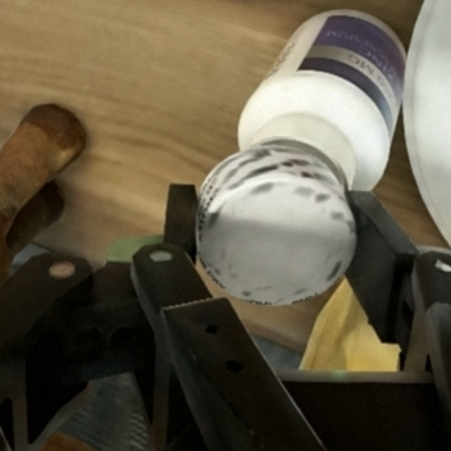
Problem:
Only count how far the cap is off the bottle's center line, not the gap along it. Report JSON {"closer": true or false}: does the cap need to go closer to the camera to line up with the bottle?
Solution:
{"closer": true}
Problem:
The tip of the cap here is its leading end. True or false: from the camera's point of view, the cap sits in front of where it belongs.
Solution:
False
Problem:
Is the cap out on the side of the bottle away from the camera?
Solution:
Yes
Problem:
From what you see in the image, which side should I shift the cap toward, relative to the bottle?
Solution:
The right
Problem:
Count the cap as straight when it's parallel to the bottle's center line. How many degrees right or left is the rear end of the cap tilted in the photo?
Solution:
20° right.
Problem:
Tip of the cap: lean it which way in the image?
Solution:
Right
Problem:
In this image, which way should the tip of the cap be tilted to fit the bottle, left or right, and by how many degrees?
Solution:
Right, 20 degrees
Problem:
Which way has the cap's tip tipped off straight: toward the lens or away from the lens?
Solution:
Away from the lens, by 12°.
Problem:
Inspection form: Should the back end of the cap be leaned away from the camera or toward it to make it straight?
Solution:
The back end should be leaned 12° away from the camera.
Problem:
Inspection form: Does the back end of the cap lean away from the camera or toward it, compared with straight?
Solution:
The back end leans 12° toward the camera.
